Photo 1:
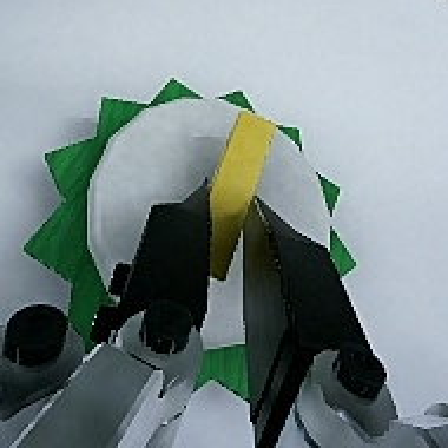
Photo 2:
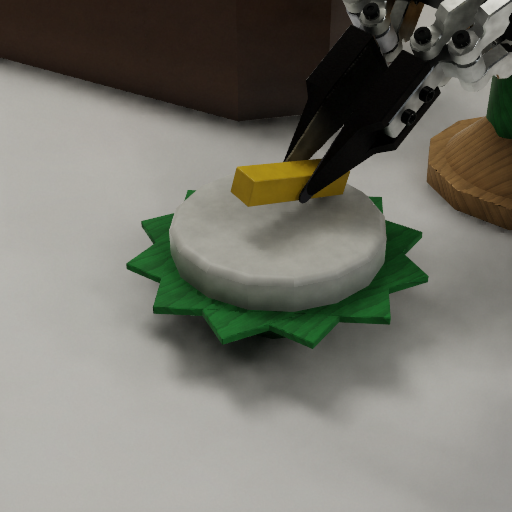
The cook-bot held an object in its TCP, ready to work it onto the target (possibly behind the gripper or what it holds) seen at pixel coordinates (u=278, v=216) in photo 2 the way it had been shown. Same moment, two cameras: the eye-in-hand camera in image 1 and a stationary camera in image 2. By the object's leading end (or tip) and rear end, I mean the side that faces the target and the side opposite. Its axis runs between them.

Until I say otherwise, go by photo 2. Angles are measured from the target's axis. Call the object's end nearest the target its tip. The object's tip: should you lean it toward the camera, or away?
away
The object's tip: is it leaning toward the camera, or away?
toward
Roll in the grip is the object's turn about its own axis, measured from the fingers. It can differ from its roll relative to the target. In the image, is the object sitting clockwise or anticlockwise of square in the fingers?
clockwise
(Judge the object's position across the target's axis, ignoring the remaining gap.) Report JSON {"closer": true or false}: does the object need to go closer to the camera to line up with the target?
{"closer": true}
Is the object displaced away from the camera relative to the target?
Yes
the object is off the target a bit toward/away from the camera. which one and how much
away, 1.4 mm
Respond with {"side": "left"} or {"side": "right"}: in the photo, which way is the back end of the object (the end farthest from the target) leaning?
{"side": "right"}
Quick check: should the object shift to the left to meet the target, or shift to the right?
It should shift to the left.
